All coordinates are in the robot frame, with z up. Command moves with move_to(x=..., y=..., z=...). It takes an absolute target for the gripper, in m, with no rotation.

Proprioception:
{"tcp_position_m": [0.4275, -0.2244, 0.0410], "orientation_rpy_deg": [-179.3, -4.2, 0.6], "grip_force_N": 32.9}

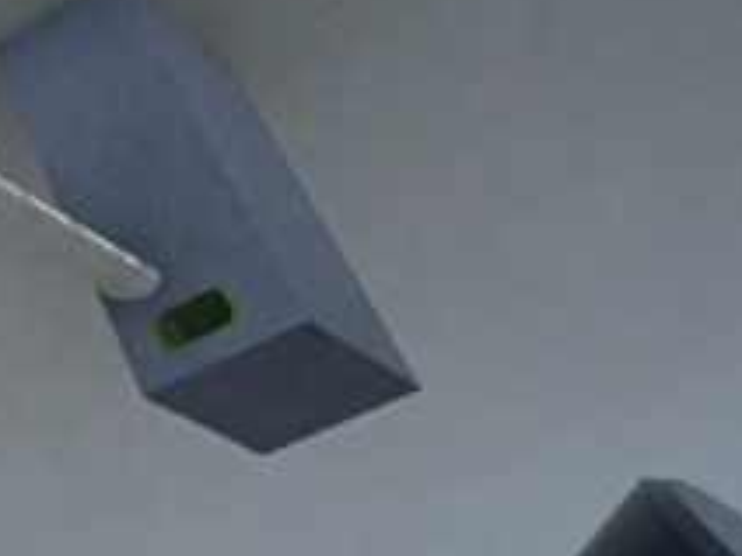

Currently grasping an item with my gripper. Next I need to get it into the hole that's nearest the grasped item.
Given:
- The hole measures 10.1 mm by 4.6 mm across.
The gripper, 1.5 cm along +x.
move_to(x=0.4425, y=-0.2244, z=0.0410)
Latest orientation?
[-179.3, -4.2, 0.6]
